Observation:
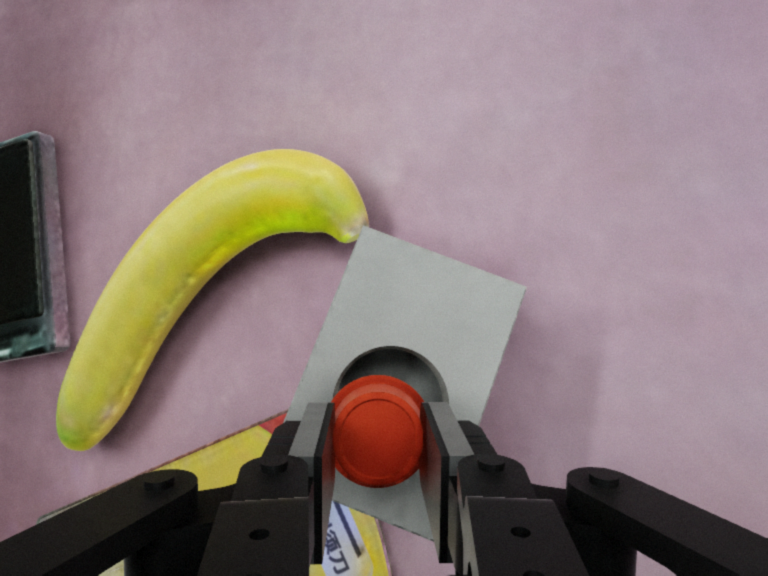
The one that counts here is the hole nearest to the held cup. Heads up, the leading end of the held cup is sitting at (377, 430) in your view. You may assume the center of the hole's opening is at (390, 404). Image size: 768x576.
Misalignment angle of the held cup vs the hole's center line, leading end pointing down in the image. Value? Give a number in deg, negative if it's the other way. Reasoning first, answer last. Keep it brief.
Leading end at (377, 430)
20 mm back along its center line: (377, 435)
If it were straight, that would be at (377, 437)
The difference has a component of 2.2 px up in the image
At about 4.13 px/mm, that's 2.2 / 4.13 = 0.5 mm
Its rear end leans asin(0.5 / 20) = 1° that way, so its leading end points down in the image
So: 1
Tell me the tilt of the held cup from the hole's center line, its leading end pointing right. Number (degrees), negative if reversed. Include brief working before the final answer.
Leading end at (377, 430)
20 mm back along its center line: (377, 435)
If it were straight, that would be at (377, 437)
The difference has a component of 0.6 px right
At about 4.01 px/mm, that's 0.6 / 4.01 = 0.1 mm
Its rear end leans asin(0.1 / 20) = 0° that way
So: 0
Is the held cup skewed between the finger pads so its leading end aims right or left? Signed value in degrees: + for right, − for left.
1
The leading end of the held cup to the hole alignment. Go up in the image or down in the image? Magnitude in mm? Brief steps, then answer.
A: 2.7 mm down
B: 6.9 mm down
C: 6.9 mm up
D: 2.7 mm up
Leading end at (377, 430), hole at (390, 404)
Gap along the axis ≈ 3.4 mm
Pushed straight in, it lands at (377, 428)
Its miss has a component of 24.2 px down in the image
Scale that way ≈ 3.5 px/mm
Offset = 24.2 / 3.5 = 6.9 mm
So: C
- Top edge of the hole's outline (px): (390, 345)
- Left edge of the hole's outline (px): (332, 404)
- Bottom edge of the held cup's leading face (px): (377, 487)
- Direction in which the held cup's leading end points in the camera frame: [-0.02, 0.19, 0.98]
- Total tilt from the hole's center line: 2 degrees
